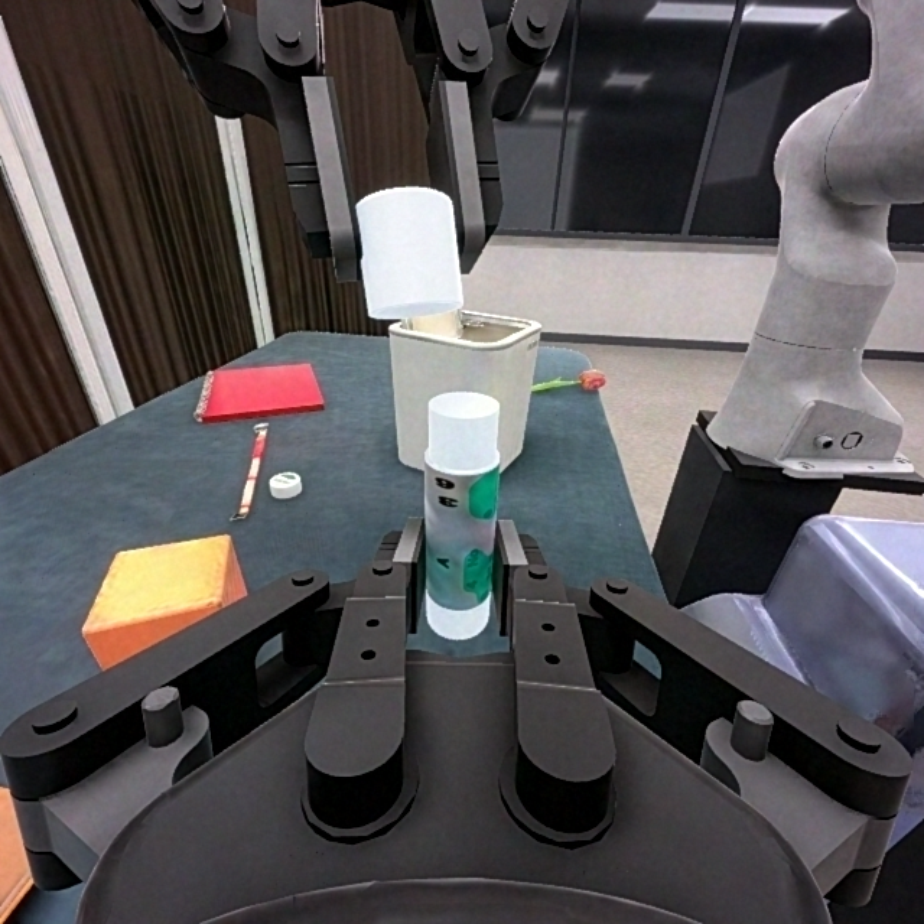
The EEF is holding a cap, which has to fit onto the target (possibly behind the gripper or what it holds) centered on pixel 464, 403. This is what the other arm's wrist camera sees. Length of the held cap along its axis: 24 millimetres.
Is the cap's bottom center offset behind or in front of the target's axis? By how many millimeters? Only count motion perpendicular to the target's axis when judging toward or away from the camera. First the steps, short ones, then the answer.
Bottom at [416, 311], target at [464, 403]
Gap along the axis ≈ 25.7 mm
Pushed straight on, it lands at [418, 407]
Its miss has a component of 4.1 px toward the viewer
Scale that way ≈ 1.36 px/mm
Offset = 4.1 / 1.36 = 3.0 mm
Final answer: In front, 3.0 mm
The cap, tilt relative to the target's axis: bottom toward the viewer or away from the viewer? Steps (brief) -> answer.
If it were straight, the cap would be seen about 79° from end-on
It's seen about 98° from end-on
Its top leans 98 - 79 = 19° away from the viewer, so its bottom points toward the viewer
Final answer: Toward
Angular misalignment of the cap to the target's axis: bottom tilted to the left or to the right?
Right
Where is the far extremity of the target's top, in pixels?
[462, 390]
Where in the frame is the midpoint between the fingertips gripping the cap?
[403, 237]
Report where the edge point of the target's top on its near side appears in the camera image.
[465, 418]
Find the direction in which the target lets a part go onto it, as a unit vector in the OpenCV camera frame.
[-0.03, 0.87, 0.49]
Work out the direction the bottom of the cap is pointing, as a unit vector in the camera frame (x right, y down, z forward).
[0.12, 0.97, 0.19]
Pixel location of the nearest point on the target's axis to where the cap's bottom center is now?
[467, 310]
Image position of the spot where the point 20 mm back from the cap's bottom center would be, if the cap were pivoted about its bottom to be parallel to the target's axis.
[414, 219]
